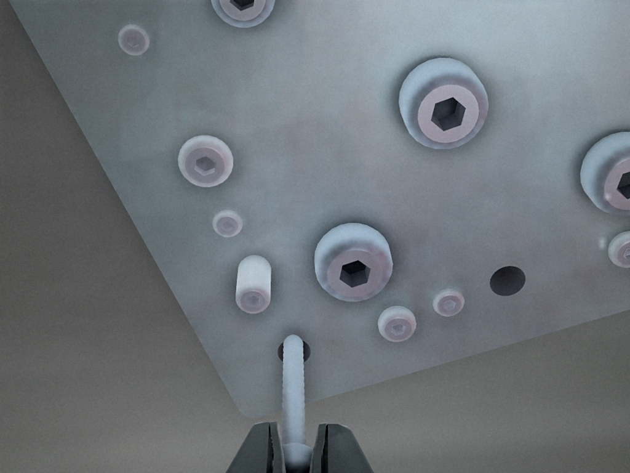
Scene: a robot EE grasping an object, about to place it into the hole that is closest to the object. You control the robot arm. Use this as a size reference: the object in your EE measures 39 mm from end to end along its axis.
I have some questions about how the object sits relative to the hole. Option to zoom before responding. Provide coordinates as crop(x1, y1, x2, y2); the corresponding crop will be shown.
crop(160, 243, 390, 473)
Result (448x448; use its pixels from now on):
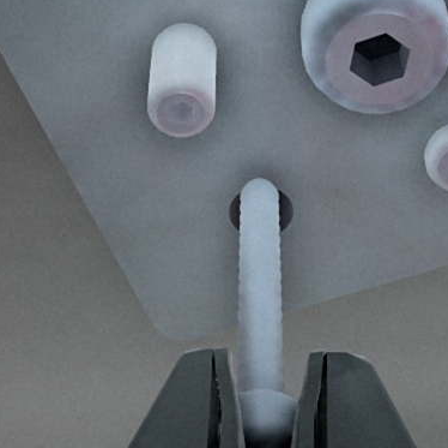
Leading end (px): [259, 192]
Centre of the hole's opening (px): [261, 212]
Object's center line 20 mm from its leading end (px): [259, 316]
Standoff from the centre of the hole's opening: 2 mm
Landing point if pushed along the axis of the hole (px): [259, 182]
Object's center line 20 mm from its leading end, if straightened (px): [262, 351]

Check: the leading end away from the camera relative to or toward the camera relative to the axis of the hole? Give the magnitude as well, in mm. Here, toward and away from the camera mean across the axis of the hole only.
3 mm toward

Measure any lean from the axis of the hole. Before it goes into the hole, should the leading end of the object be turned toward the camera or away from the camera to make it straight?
toward

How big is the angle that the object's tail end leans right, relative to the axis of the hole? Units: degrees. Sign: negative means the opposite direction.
-0.5
